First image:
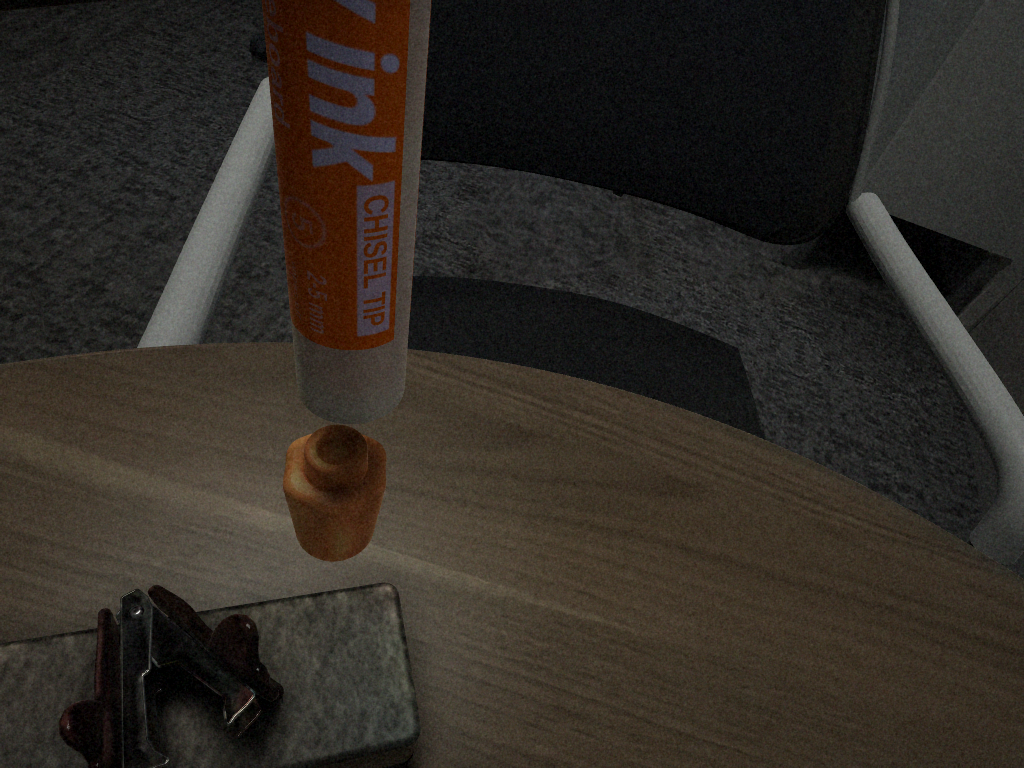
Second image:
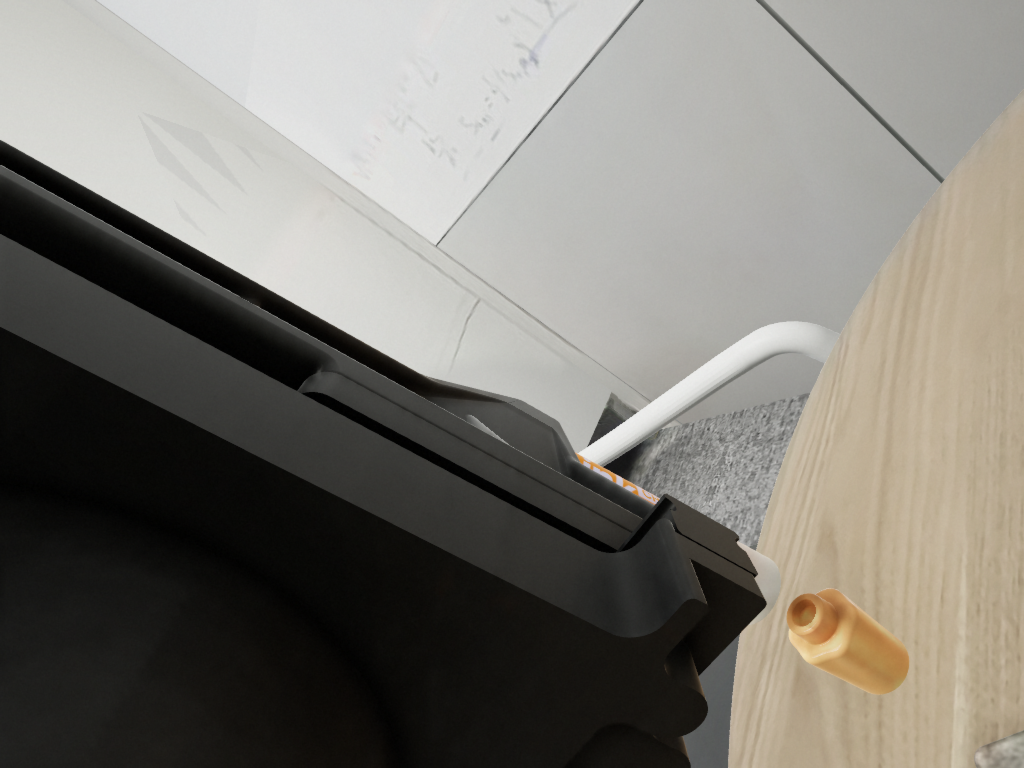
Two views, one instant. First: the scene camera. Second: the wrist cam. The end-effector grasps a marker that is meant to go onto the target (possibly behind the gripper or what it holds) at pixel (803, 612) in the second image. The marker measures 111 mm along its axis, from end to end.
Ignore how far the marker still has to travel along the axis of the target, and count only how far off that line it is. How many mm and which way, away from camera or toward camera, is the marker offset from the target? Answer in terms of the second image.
5.0 mm away from the camera.
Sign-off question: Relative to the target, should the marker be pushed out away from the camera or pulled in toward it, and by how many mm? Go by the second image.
In toward the camera, 5.0 mm
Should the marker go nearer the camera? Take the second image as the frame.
Yes
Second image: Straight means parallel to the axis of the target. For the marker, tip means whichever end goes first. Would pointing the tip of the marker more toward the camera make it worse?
Yes
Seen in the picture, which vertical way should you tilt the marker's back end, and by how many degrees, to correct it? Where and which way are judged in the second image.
Up, 5°
